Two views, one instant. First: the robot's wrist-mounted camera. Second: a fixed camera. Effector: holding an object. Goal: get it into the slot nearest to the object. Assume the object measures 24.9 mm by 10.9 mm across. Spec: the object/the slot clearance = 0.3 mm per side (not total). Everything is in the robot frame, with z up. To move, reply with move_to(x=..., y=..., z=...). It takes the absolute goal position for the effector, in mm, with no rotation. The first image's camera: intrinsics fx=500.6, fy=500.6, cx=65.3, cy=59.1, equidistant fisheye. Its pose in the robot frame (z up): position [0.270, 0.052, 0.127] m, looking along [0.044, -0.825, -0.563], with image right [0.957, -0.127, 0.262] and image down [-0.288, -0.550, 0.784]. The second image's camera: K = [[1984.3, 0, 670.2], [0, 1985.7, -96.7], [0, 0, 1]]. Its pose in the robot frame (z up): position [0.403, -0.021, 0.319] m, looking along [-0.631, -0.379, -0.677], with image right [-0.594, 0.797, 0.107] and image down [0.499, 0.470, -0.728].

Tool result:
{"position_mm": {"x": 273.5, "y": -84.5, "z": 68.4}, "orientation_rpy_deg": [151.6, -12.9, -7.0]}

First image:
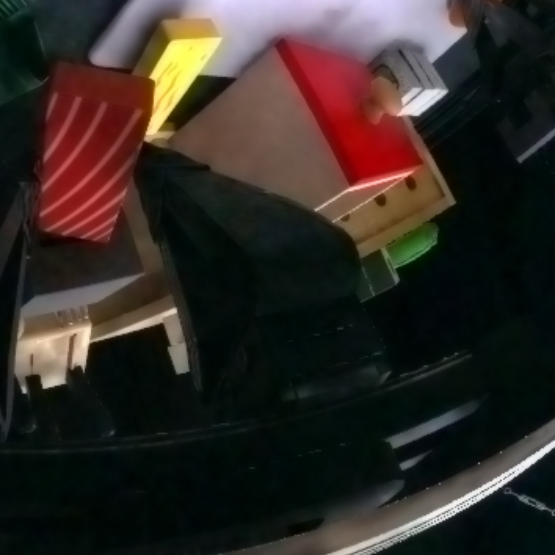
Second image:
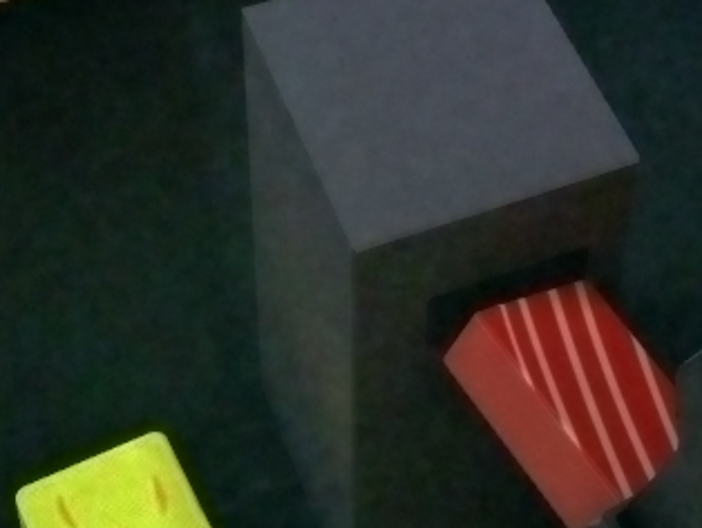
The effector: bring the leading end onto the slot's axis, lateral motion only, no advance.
move_to(x=273.0, y=-84.3, z=68.4)

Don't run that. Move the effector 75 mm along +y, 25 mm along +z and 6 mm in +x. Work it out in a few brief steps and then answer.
Now at {"x": 273.5, "y": -84.5, "z": 68.4}
Move by {"x": 6.0, "y": 75.0, "z": 25.0}
x: 273.5 + 6.0 = 279.5
y: -84.5 + 75.0 = -9.5
z: 68.4 + 25.0 = 93.4
Final answer: move_to(x=279.5, y=-9.5, z=93.4)
